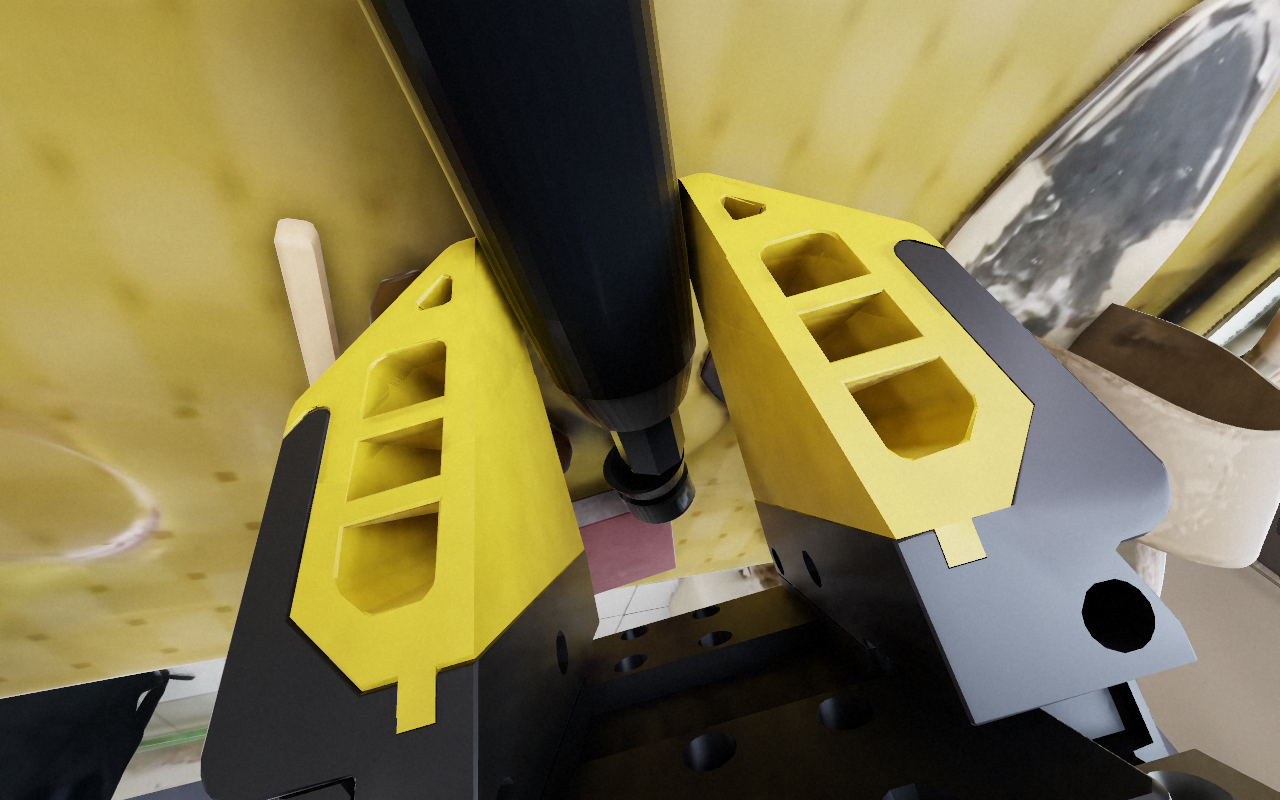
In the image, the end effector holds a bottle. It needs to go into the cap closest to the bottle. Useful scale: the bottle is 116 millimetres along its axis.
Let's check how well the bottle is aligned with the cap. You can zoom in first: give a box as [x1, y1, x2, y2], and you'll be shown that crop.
[460, 200, 810, 550]
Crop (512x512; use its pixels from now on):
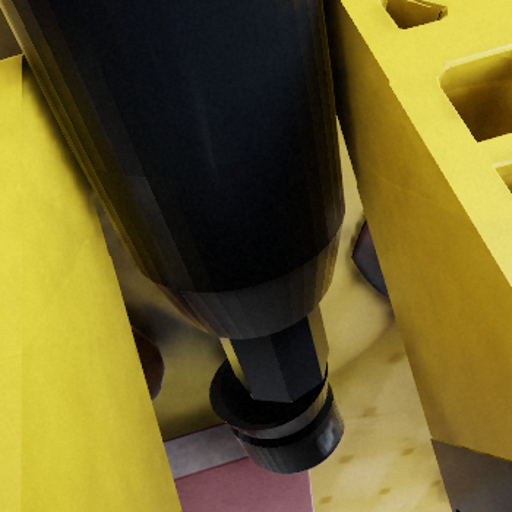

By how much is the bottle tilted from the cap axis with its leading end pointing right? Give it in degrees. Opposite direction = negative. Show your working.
Leading end at [282, 362]
50 mm back along its center line: [218, 150]
If it were straight, that would be at [193, 158]
The difference has a component of 25.7 px right
At about 7.22 px/mm, that's 25.7 / 7.22 = 3.6 mm
Its rear end leans asin(3.6 / 50) = 4° that way, so its leading end points left
Answer: -4

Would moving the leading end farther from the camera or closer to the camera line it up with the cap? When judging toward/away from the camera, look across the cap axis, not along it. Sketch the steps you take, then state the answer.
Leading end at [282, 362], cap at [268, 379]
Gap along the axis ≈ 10.1 mm
Pushed straight in, it lands at [294, 390]
Its miss has a component of 20.6 px closer to the camera
Scale that way ≈ 3.91 px/mm
Offset = 20.6 / 3.91 = 5.3 mm
Answer: Farther

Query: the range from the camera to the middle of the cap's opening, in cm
13.6 cm

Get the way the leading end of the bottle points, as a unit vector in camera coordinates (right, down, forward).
[0.20, 0.67, 0.72]

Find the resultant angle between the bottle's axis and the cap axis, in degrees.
4°
